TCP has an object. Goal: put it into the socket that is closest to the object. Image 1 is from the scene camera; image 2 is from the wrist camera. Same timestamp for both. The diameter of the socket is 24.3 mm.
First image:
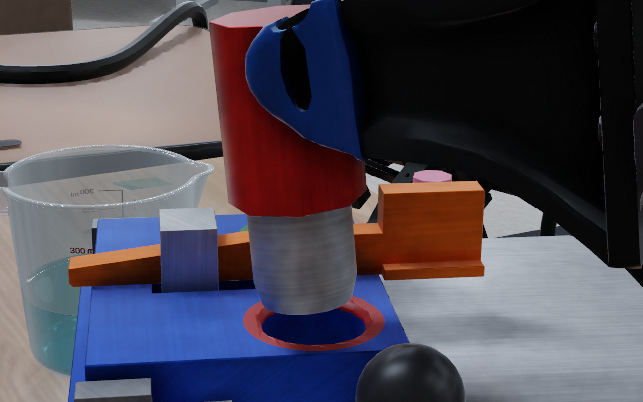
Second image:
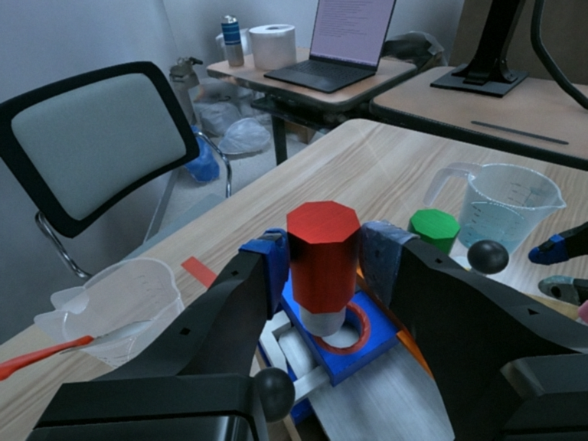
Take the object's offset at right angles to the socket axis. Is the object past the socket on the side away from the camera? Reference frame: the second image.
No
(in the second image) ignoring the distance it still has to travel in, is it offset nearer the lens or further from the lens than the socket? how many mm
nearer the lens, 3 mm
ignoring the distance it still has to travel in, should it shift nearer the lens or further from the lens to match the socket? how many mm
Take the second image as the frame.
further from the lens, 3 mm
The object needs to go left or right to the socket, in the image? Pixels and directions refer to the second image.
Right
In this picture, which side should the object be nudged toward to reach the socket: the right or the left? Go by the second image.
It should be nudged toward the right.
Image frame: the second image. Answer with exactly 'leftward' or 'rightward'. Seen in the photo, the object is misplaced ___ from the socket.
leftward
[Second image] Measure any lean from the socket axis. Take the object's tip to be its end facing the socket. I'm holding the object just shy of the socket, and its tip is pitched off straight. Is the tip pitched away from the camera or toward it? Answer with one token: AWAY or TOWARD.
TOWARD
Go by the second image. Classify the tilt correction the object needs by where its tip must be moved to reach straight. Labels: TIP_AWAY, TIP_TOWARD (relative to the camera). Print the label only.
TIP_AWAY
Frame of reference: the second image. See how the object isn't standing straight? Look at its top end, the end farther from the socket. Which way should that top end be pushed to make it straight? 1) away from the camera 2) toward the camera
2
